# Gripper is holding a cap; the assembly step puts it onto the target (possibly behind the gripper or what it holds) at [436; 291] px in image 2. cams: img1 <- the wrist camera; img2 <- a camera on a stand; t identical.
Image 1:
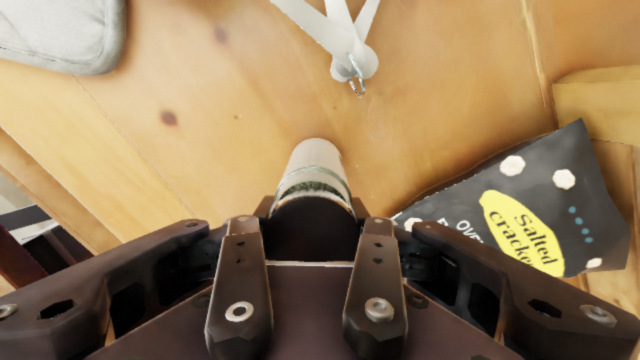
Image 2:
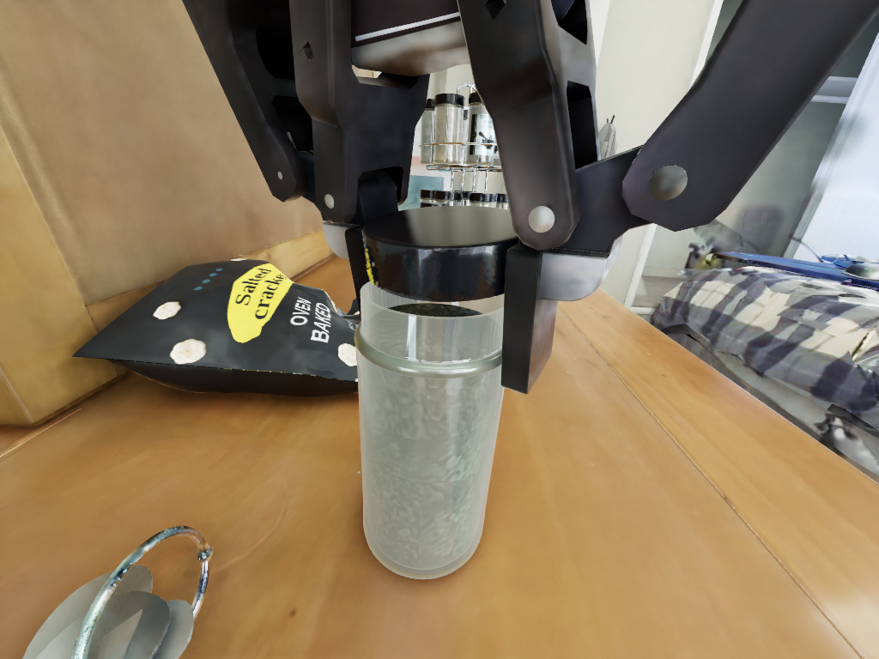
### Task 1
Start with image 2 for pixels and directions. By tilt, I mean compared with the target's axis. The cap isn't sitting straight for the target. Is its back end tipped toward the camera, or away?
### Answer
Toward

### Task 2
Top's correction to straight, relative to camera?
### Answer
7° away from the camera.

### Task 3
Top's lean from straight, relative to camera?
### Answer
7° toward the camera.

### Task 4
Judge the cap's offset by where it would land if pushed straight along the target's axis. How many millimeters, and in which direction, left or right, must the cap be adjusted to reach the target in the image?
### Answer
3.1 mm, left

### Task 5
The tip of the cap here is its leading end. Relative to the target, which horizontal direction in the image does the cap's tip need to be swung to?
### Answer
Left

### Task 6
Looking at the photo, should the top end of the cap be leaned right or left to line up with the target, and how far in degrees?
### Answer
Right, 5°

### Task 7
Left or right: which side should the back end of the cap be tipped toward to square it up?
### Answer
Right

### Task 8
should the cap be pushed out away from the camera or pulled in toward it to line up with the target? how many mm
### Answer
pulled in toward the camera, 5.5 mm

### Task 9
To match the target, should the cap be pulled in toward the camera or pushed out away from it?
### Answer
Pulled in

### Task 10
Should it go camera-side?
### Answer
Yes.
